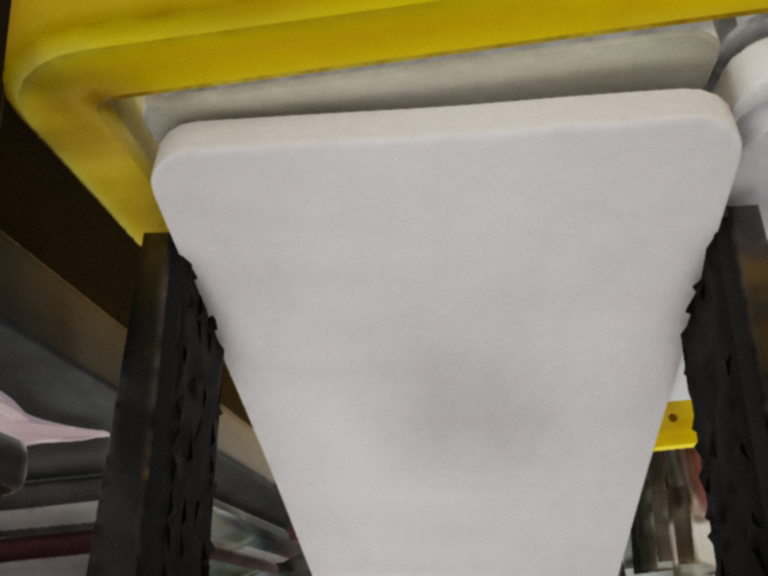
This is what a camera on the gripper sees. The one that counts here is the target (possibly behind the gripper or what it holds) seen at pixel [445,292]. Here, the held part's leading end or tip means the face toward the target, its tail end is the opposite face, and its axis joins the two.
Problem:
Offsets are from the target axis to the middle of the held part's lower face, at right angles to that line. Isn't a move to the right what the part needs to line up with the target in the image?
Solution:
Yes
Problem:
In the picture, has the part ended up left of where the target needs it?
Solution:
Yes
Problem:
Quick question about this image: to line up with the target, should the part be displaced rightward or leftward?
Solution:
It should be displaced rightward.
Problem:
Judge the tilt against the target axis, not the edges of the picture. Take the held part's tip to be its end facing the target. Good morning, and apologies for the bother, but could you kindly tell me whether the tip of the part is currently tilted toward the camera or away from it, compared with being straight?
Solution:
Away
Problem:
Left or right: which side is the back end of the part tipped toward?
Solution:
Left
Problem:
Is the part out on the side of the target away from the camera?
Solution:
Yes
